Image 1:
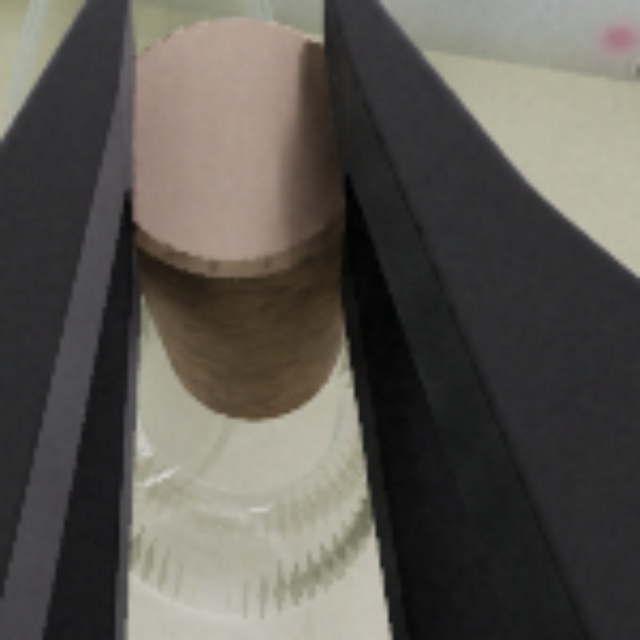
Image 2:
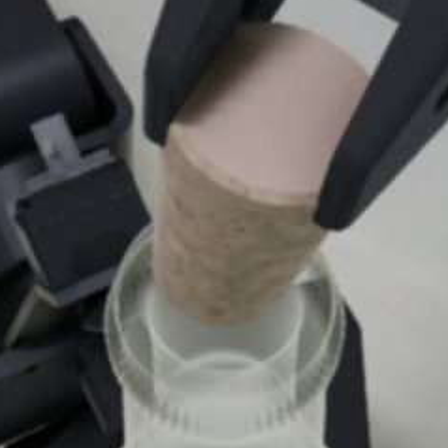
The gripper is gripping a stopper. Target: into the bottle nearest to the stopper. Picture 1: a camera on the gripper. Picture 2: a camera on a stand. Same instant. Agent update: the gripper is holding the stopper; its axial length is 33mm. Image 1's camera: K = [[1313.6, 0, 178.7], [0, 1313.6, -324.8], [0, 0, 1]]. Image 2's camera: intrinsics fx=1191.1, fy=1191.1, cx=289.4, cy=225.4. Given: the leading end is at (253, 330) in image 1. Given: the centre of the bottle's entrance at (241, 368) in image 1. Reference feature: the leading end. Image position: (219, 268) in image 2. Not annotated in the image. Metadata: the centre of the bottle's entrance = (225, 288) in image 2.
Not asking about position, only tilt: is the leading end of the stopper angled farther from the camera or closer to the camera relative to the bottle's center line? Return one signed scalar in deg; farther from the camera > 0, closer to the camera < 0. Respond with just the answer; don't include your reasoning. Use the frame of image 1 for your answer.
8
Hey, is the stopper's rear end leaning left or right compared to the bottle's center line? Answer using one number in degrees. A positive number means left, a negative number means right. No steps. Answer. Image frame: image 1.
7
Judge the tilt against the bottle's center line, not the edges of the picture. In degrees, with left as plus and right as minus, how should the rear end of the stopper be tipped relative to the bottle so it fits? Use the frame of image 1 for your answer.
-7°
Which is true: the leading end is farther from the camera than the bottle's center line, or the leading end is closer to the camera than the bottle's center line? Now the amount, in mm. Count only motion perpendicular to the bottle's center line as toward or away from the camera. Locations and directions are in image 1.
0.5 mm farther
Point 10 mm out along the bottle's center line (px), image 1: (251, 305)
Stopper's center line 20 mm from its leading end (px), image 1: (242, 219)
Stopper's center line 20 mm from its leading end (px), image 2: (252, 178)
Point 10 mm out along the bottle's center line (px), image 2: (225, 250)
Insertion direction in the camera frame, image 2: [-0.05, 0.49, 0.87]
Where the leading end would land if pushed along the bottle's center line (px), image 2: (219, 288)
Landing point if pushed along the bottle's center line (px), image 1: (248, 364)
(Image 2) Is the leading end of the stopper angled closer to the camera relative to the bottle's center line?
Yes
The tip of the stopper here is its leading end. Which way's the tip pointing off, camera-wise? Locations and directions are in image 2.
Toward the camera.
